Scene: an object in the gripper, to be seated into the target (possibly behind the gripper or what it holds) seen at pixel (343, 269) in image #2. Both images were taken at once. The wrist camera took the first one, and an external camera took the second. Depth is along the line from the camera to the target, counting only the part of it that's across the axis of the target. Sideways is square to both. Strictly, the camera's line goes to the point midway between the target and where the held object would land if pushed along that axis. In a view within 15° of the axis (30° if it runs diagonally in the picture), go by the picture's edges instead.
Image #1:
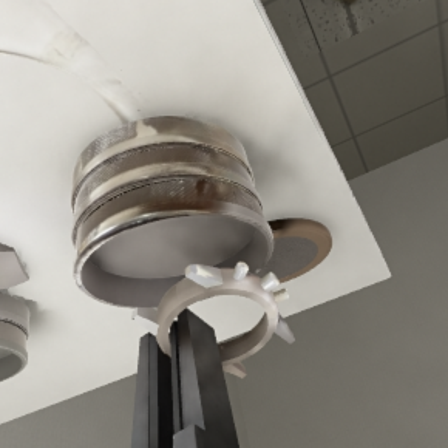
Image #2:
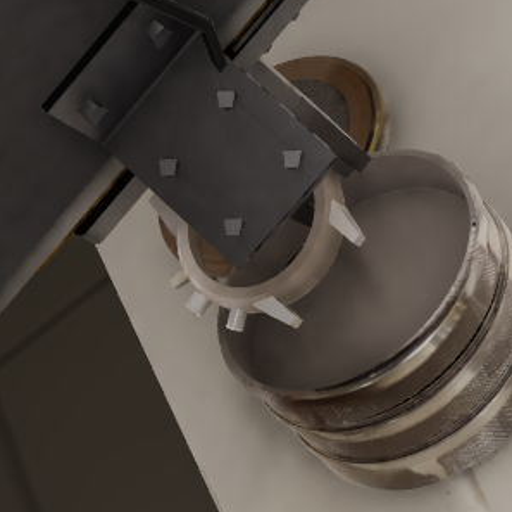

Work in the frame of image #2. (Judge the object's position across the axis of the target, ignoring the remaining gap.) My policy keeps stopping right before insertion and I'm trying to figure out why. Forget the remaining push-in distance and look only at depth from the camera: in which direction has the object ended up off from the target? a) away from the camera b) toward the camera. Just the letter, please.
a

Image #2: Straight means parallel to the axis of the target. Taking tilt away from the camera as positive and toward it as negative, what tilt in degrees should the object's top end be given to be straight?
+17°

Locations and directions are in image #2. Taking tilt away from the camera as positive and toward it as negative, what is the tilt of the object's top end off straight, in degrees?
-17°

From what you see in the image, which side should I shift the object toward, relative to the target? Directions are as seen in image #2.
The right
